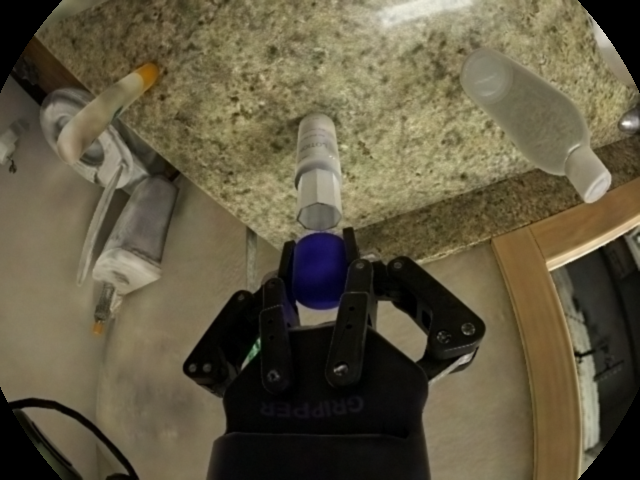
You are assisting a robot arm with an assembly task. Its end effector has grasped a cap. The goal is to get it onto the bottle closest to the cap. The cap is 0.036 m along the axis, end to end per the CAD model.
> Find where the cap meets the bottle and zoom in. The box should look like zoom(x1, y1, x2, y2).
zoom(240, 180, 410, 350)
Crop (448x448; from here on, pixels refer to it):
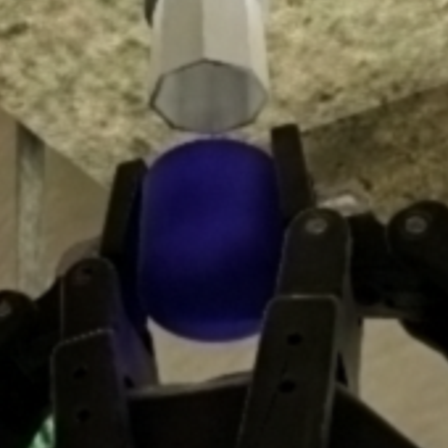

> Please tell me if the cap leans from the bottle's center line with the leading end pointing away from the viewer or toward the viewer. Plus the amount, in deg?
Away, 13°

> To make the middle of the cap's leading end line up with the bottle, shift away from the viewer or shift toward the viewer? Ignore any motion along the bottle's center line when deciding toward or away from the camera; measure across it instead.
Toward

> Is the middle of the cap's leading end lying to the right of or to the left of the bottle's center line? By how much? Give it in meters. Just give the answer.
Right, 0.001 m

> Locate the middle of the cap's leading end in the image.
(214, 192)

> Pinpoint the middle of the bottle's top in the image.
(208, 100)

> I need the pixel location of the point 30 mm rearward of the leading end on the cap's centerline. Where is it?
(217, 289)

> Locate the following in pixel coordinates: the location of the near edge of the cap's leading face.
(212, 138)

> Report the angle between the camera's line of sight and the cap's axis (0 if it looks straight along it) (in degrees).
46°

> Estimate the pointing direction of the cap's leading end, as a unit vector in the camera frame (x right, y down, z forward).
[-0.02, -0.68, 0.73]

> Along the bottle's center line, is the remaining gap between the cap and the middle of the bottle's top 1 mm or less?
No

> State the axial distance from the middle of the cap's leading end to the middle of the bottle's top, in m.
0.017 m

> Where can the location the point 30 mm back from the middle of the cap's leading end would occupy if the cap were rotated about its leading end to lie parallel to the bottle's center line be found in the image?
(218, 304)

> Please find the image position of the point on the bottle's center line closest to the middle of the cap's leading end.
(210, 159)

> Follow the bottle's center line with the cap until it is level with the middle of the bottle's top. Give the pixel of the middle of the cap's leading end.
(212, 136)
